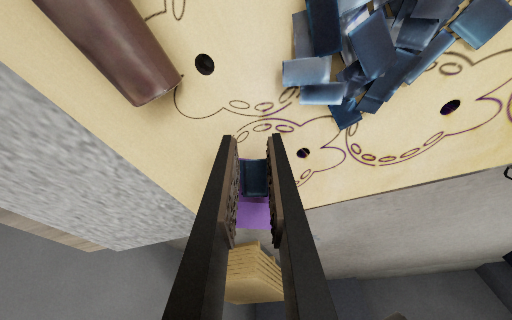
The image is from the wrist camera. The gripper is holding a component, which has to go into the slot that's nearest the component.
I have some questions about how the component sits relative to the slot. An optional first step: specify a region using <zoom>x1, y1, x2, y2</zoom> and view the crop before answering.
<zoom>190, 140, 290, 240</zoom>
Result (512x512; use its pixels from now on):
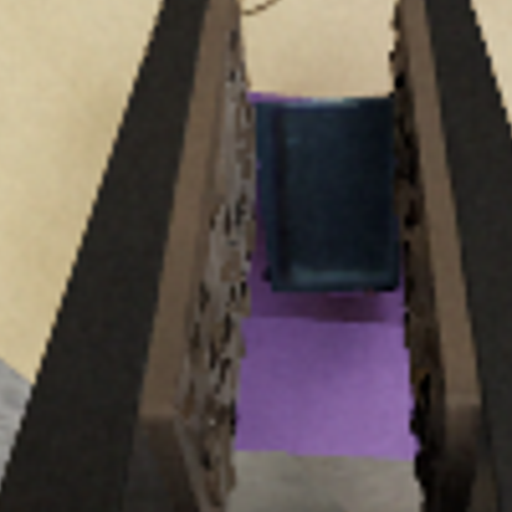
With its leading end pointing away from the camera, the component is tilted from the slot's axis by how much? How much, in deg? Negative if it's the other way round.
-17.9
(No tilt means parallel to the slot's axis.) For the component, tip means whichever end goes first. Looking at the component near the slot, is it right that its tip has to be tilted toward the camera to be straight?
No
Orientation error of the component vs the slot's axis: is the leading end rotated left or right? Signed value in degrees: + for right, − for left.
14.2
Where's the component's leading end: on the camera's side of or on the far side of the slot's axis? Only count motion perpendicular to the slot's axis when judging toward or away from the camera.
Camera's side
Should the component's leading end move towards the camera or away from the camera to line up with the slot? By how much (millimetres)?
Away, 5 mm
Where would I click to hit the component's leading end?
[335, 289]
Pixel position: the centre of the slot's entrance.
[332, 282]
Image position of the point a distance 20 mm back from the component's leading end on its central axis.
[324, 138]
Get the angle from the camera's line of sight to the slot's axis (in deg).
36.8°
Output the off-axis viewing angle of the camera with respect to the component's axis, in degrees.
55.6°
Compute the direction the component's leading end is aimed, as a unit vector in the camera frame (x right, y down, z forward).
[0.06, 0.92, 0.38]
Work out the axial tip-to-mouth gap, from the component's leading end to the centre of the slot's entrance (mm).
5 mm
